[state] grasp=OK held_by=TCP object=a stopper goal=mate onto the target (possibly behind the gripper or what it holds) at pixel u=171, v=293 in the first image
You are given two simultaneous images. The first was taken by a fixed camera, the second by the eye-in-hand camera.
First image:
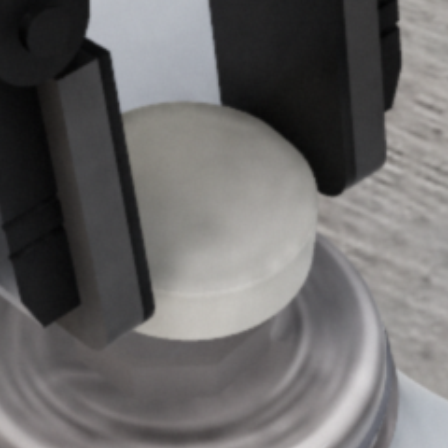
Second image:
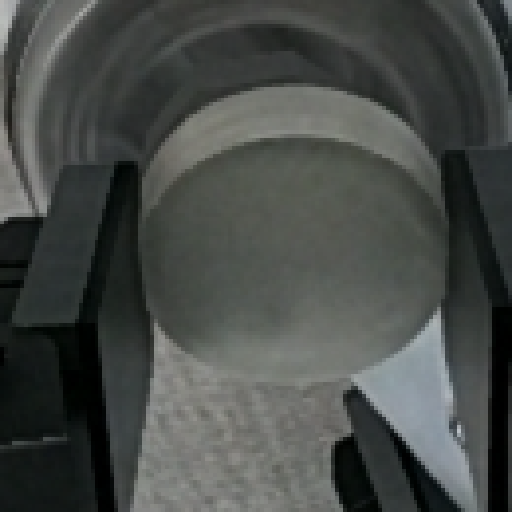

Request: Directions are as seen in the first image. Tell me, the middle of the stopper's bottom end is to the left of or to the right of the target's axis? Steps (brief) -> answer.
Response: Leading end at (185, 238), target at (171, 293)
Gap along the axis ≈ 7.2 mm
Pushed straight on, it lands at (185, 280)
Its miss has a component of 15.1 px to the right
Scale that way ≈ 8.35 px/mm
Offset = 15.1 / 8.35 = 1.8 mm
Answer: right

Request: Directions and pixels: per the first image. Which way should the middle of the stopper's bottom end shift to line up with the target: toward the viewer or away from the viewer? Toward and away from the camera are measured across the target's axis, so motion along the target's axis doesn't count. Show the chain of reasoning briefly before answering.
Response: The first image: leading end at (185, 238), target at (171, 293)
The second image: leading end at (292, 217), target at (264, 184)
Let g be the gap along the axis, d the offset away from the first image's camera, and s the offset to the right in the first image
s ≈ 1.8 mm
In the first image it looks 6.4 mm out along the axis: 0.68 g + 0.73 d = 6.4
In the second image it looks 3.3 mm out along the axis: 0.51 g - 0.67 d + 0.54 s = 3.3
Solving: g = 7.2 mm, d = 2.0 mm
Answer: toward

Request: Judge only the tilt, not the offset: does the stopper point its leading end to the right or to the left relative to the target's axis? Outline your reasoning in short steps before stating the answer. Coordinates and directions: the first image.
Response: Leading end at (185, 238)
10 mm back along its center line: (189, 180)
If it were straight, that would be at (184, 176)
The difference has a component of 4.1 px to the right
At about 8.75 px/mm, that's 4.1 / 8.75 = 0.5 mm
Its back end leans asin(0.5 / 10) = 3° that way, so its leading end points to the left
Answer: left

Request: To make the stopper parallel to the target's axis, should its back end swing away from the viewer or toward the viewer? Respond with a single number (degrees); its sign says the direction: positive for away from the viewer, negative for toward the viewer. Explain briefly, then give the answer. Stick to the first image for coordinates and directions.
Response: If it were straight, the stopper would be seen about 45° from end-on
It's seen about 41° from end-on
Its back end leans 45 - 41 = 4° toward the viewer, so its leading end points away from the viewer
Answer: 4

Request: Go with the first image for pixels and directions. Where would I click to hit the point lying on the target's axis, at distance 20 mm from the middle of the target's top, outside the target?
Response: (168, 171)

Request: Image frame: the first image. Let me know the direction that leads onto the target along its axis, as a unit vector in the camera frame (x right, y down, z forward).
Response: [-0.01, 0.75, 0.66]

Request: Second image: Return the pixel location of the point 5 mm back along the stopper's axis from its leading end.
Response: (293, 248)

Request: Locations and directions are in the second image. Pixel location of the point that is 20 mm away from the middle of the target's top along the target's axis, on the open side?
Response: (267, 296)

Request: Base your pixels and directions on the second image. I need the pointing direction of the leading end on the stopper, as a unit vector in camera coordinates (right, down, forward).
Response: [-0.03, -0.67, 0.74]

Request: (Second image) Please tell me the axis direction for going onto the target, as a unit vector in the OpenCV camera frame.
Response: [-0.03, -0.61, 0.79]

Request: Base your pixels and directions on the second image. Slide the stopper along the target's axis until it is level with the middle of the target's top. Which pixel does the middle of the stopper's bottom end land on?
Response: (290, 180)

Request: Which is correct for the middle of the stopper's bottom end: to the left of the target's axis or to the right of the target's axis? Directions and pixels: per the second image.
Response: right

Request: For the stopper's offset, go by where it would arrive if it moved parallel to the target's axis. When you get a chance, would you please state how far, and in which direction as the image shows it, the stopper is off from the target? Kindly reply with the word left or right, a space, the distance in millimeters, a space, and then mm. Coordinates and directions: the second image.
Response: right 2.7 mm
